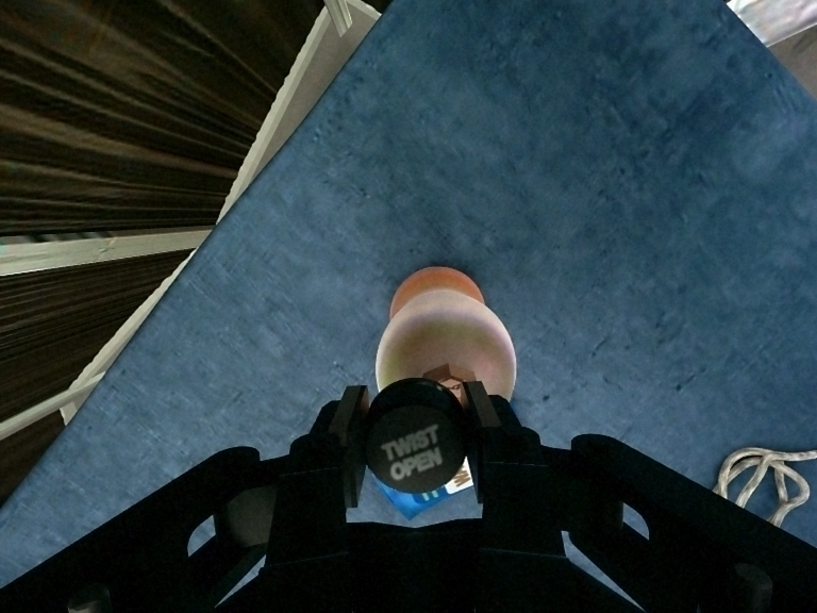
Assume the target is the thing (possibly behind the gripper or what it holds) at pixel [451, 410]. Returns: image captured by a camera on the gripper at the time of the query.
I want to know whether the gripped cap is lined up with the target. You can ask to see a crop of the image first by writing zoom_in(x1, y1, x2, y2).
zoom_in(270, 290, 550, 570)
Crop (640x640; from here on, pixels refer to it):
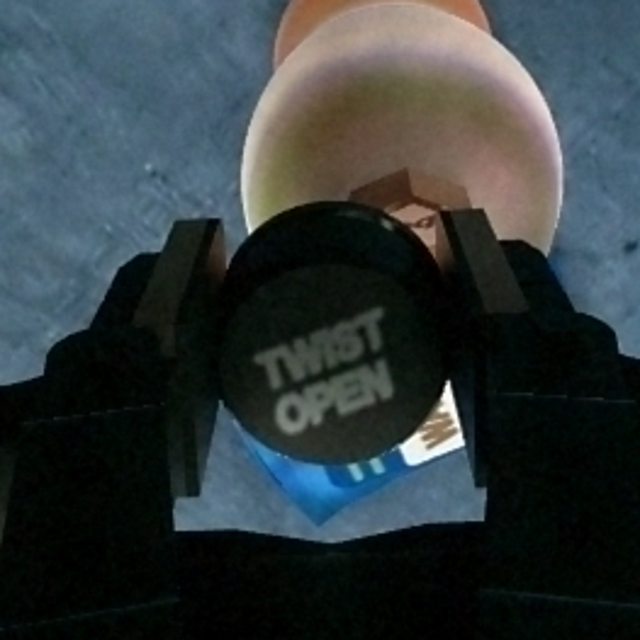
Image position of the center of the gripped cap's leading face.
[333, 305]
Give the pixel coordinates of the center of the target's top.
[415, 276]
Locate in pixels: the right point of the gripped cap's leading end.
[445, 295]
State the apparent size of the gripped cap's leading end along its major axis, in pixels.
225 px
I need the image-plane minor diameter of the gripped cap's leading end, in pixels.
204 px
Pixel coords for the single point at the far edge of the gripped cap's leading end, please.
[343, 405]
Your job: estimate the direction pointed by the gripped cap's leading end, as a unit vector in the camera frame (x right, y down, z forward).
[0.01, -0.22, 0.97]
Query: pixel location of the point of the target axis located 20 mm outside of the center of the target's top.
[426, 336]
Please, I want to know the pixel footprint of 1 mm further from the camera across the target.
5.8
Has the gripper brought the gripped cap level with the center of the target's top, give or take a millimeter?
no
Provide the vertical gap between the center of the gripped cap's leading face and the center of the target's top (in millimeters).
15.0 mm
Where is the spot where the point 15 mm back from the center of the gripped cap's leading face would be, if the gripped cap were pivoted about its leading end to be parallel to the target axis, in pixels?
[333, 357]
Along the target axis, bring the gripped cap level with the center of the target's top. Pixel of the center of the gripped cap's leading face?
[333, 263]
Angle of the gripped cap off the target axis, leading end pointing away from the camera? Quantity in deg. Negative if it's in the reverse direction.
-1
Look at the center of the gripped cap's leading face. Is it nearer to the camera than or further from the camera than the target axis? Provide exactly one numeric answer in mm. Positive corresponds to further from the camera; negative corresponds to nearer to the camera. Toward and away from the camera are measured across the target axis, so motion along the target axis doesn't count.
-3.4
